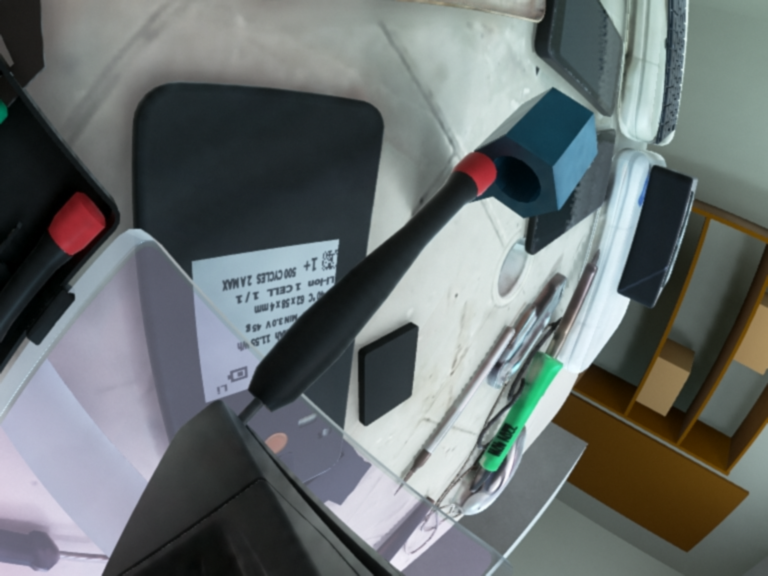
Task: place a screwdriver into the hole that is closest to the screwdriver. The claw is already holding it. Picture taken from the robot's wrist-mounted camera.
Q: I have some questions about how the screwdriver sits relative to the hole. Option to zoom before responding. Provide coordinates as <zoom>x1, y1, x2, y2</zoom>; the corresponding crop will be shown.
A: <zoom>380, 90, 590, 300</zoom>
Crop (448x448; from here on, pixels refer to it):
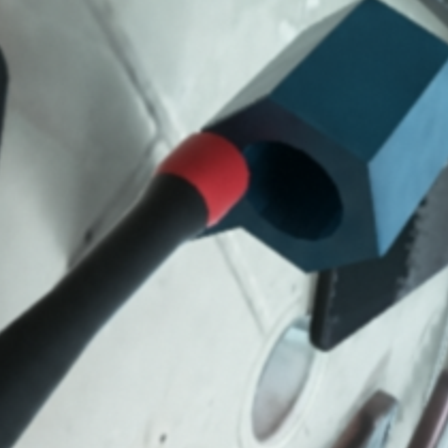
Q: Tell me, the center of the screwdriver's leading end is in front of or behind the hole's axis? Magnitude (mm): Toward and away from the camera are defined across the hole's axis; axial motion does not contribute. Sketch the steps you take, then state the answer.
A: Leading end at (215, 164), hole at (289, 192)
Gap along the axis ≈ 2.1 mm
Pushed straight in, it lands at (223, 156)
Its miss has a component of 18.0 px away from the viewer
Scale that way ≈ 4.86 px/mm
Offset = 18.0 / 4.86 = 3.7 mm
Answer: Behind, 3.7 mm
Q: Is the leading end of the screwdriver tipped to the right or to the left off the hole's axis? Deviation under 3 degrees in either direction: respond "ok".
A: ok
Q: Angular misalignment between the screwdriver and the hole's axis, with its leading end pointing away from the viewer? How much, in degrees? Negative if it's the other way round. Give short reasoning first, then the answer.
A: If it were straight, the screwdriver would be seen about 51° from end-on
It's seen about 39° from end-on
Its rear end leans 51 - 39 = 12° toward the viewer, so its leading end points away from the viewer
Answer: 12
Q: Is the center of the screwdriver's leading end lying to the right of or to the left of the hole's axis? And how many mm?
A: Left, 9.4 mm
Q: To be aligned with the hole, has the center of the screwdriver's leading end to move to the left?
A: No
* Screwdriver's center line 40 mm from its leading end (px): (39, 348)
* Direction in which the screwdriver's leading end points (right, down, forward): [0.59, -0.65, 0.47]
